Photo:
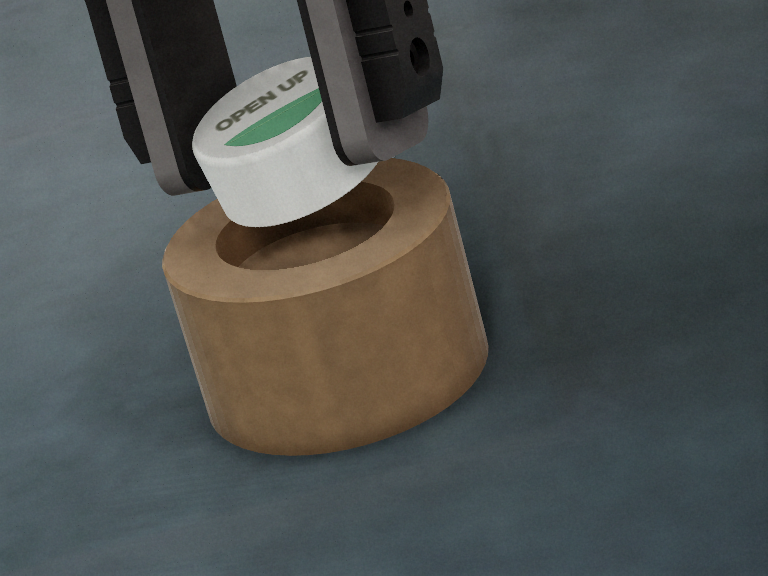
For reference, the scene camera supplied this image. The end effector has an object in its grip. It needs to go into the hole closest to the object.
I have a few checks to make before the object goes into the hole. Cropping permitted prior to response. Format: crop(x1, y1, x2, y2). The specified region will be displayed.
crop(120, 0, 550, 430)
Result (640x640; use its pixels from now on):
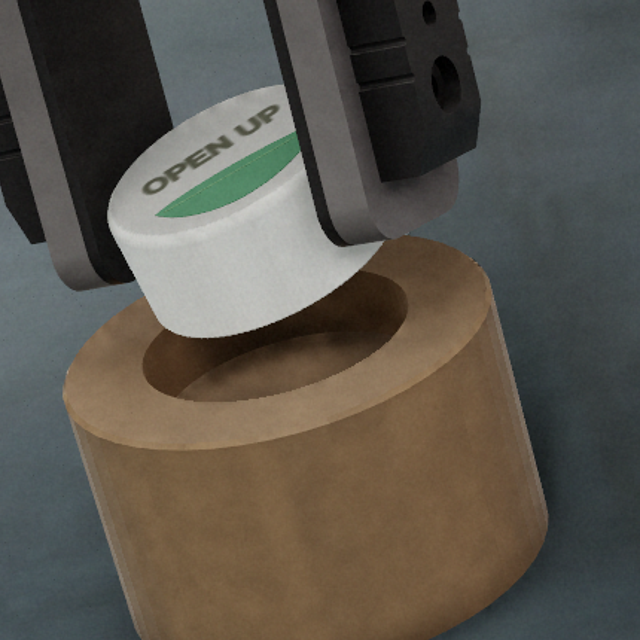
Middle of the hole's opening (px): [274, 333]
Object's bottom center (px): [276, 254]
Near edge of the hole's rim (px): [290, 390]
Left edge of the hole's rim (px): [142, 371]
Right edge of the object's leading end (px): [396, 196]
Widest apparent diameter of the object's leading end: 269 px
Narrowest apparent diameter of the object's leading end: 119 px
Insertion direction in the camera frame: [0.23, 0.86, 0.44]
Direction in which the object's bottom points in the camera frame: [0.41, 0.77, 0.49]
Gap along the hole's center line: 10 mm
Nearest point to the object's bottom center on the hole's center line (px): [252, 254]
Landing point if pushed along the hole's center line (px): [298, 334]
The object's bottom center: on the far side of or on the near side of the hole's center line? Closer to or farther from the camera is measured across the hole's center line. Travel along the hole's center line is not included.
Near side
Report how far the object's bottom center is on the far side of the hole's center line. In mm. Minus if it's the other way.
-2
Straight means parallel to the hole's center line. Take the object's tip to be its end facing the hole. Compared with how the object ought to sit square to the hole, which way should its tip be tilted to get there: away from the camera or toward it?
Toward it
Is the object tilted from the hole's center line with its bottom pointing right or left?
Right
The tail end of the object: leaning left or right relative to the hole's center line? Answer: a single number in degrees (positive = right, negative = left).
-11.5
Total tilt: 11.9°
